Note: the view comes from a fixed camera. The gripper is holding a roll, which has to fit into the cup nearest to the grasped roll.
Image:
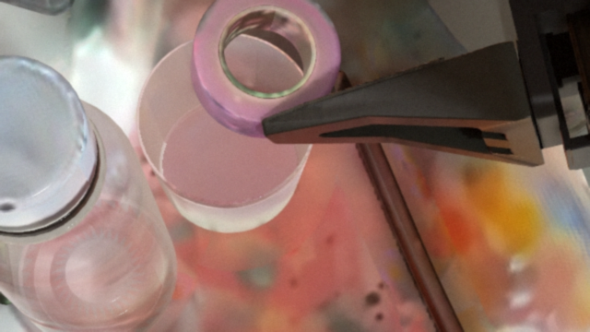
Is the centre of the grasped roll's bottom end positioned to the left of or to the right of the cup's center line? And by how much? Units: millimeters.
right, 10.8 mm
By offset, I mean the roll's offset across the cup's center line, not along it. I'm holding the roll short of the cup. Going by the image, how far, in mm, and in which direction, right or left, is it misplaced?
10.8 mm, right
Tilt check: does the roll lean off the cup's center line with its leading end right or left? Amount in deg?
left, 6°
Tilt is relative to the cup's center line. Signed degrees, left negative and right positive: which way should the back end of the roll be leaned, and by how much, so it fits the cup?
-6°
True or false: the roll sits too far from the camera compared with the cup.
True
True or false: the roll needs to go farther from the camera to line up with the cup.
False
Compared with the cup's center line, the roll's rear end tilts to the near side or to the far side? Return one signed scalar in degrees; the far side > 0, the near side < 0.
-2
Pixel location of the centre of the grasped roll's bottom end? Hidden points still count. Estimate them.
[261, 69]
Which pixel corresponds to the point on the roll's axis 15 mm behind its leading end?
[267, 53]
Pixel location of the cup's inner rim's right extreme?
[314, 114]
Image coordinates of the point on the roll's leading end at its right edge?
[332, 70]
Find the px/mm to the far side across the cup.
3.1
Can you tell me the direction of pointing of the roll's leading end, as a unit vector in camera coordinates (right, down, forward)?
[-0.13, 0.24, 0.96]
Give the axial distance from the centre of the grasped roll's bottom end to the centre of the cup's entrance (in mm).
10.4 mm
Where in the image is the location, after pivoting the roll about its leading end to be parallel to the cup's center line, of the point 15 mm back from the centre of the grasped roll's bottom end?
[261, 51]
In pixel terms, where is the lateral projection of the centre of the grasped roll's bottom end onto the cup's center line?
[226, 105]
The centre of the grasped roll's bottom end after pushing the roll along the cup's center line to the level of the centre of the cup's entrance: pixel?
[261, 81]
